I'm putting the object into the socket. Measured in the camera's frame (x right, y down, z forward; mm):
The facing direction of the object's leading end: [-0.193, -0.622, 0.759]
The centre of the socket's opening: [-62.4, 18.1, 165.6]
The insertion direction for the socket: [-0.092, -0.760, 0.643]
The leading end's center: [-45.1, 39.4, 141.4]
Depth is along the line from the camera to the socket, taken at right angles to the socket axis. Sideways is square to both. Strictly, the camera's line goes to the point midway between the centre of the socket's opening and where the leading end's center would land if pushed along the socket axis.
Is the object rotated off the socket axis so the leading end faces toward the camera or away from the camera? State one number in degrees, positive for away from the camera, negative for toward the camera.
+12
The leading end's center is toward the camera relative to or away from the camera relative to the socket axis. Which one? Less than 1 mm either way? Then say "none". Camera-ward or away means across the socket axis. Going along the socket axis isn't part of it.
toward
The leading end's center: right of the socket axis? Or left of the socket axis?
right
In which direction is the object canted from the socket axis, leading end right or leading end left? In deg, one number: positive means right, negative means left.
-2
